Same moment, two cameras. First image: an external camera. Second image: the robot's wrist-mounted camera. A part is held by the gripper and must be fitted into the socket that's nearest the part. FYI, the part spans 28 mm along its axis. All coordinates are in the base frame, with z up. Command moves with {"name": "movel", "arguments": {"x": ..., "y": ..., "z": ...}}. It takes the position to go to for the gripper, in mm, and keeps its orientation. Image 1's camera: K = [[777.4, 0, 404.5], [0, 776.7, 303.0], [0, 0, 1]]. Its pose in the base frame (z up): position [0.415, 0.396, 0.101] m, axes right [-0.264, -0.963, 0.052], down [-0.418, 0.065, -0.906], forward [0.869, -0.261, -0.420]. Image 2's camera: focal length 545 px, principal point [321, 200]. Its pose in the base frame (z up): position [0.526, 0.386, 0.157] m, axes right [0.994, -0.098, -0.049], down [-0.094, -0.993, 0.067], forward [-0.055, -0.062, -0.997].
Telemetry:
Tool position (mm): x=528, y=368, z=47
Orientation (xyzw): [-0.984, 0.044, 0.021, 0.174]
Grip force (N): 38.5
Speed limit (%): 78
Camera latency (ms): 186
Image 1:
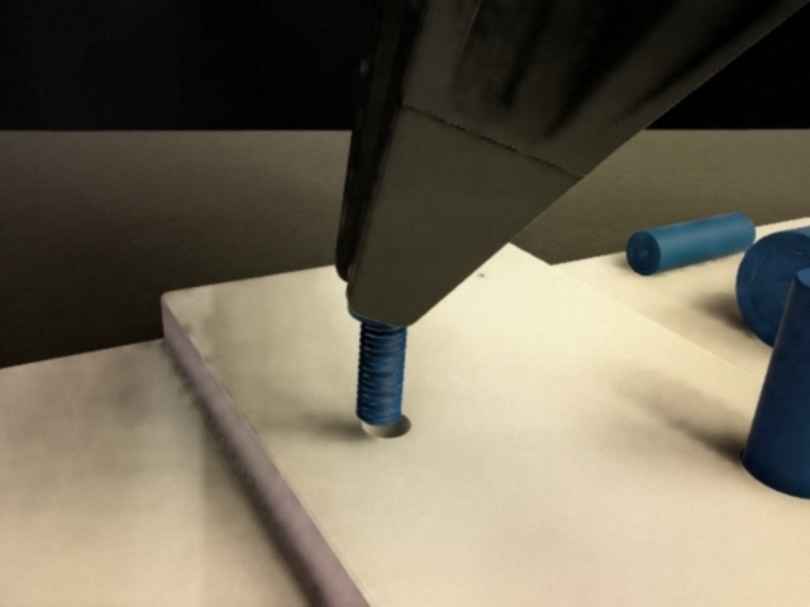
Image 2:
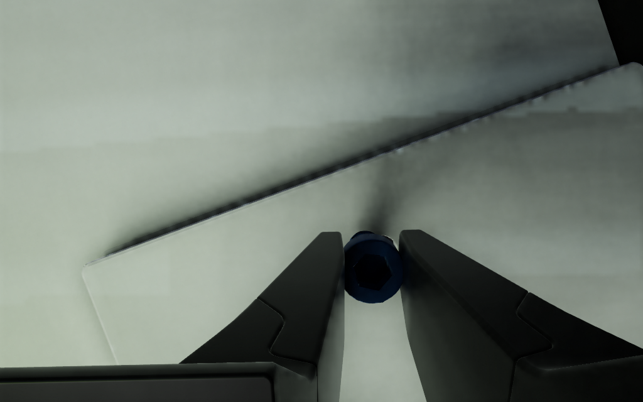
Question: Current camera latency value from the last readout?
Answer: 186 ms
